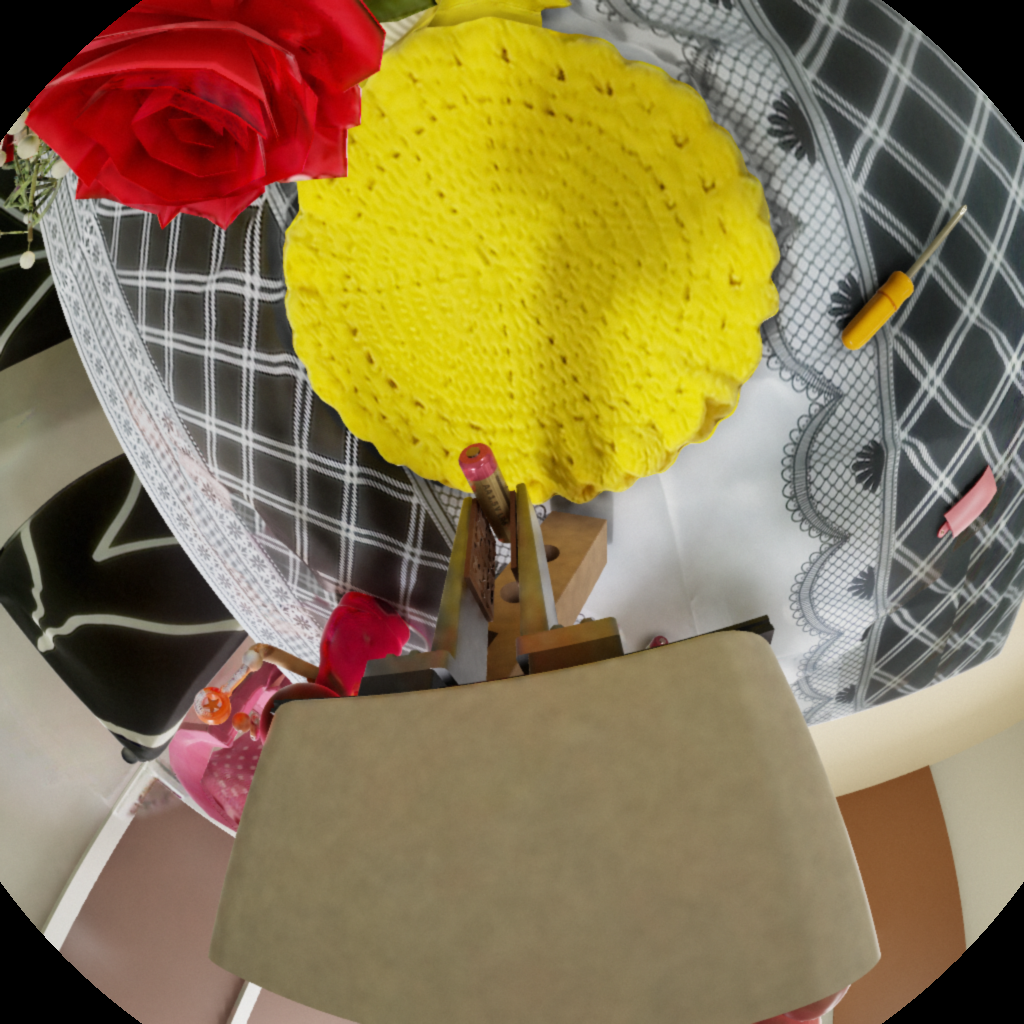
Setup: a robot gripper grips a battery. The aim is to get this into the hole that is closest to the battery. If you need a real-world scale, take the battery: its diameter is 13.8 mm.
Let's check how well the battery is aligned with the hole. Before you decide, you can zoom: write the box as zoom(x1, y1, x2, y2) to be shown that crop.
zoom(390, 380, 640, 630)
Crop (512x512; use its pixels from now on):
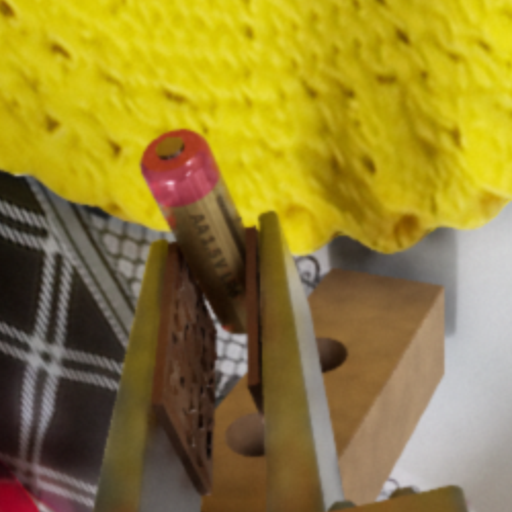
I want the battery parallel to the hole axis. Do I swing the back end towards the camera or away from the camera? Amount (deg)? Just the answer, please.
Away, 17°
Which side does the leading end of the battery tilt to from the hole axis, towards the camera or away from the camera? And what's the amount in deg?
Away, 17°
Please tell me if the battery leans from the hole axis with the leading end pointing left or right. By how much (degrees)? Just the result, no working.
Right, 12°
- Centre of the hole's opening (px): (258, 433)
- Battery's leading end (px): (248, 311)
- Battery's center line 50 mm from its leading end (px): (169, 146)
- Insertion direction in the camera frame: [0.12, 0.86, 0.50]
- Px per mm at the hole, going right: 4.1
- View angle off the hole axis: 50°
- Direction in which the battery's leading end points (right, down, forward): [0.29, 0.64, 0.71]
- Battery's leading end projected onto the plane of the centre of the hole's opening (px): (265, 432)
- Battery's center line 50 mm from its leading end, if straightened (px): (217, 98)
